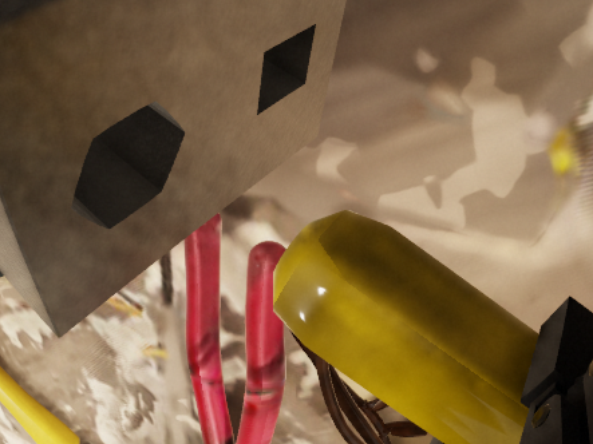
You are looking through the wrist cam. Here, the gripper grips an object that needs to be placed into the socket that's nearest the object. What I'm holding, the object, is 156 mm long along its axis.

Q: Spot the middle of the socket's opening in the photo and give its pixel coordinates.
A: (130, 168)

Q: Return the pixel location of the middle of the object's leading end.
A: (293, 248)

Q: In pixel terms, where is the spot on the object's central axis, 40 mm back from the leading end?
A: (480, 383)

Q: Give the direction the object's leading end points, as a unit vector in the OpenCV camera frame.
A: [-0.80, -0.57, 0.18]

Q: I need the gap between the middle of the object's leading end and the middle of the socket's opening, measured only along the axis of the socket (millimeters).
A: 32.6 mm

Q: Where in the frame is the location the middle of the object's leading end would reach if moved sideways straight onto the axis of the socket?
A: (260, 273)

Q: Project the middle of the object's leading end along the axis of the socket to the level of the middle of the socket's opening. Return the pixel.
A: (166, 151)

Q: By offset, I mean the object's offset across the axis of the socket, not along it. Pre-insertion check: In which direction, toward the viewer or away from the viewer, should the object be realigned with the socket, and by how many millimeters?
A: Toward the viewer, 6.2 mm

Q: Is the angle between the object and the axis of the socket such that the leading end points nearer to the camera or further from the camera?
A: nearer

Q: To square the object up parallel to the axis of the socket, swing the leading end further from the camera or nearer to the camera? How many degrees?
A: further, 8°

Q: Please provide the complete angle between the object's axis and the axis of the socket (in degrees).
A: 8°
